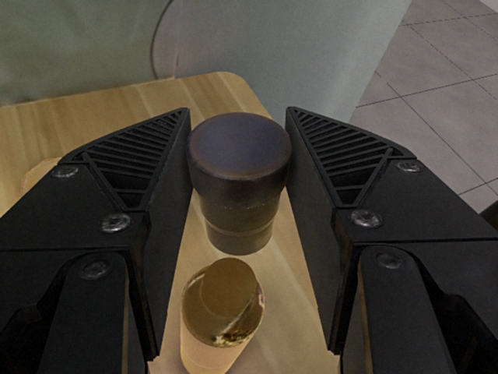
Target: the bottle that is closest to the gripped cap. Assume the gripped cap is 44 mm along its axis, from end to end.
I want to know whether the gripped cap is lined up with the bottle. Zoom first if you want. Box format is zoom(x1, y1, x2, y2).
zoom(100, 80, 370, 350)
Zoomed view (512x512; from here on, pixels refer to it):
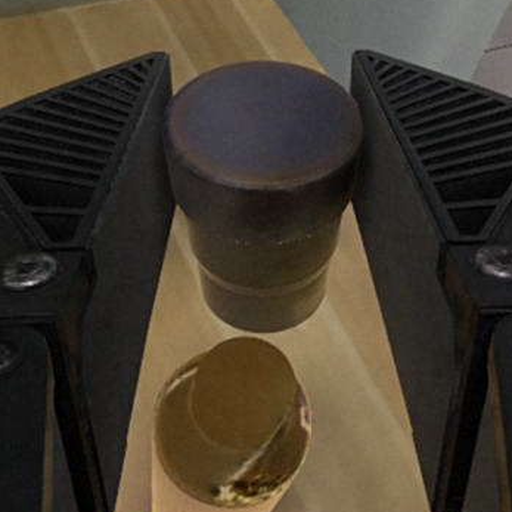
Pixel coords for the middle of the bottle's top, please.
[245, 383]
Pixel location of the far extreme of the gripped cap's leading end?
[279, 234]
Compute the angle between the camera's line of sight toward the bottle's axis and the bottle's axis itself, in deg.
21
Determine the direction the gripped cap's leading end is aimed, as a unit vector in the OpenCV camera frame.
[-0.01, 0.68, 0.73]
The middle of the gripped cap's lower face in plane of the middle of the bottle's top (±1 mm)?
no
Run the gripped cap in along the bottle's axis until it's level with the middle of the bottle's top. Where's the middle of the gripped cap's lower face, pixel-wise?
[245, 344]
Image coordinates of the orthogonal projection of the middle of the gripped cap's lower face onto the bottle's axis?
[265, 325]
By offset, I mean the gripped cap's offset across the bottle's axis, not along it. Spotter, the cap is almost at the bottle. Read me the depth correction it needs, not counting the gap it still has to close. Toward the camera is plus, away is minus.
+9.8 mm
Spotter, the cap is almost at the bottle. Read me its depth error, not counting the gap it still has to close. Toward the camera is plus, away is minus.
-9.8 mm
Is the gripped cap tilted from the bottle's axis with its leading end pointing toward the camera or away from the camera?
toward
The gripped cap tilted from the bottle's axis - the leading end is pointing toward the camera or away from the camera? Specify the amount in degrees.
5° toward
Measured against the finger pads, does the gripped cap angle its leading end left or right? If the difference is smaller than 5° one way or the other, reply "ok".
ok
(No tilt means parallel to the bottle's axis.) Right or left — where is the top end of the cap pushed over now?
It is pushed over to the left.
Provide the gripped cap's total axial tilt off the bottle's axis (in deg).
11
